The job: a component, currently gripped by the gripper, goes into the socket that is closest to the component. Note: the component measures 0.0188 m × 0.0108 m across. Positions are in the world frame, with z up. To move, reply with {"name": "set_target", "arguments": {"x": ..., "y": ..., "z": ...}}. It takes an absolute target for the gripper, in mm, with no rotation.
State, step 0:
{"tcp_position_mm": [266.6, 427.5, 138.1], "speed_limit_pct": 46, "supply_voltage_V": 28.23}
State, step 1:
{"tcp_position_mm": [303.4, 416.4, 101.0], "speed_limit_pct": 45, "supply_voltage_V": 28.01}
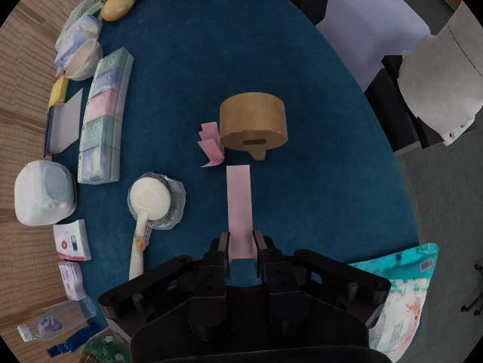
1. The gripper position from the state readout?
[303.4, 416.4, 101.0]
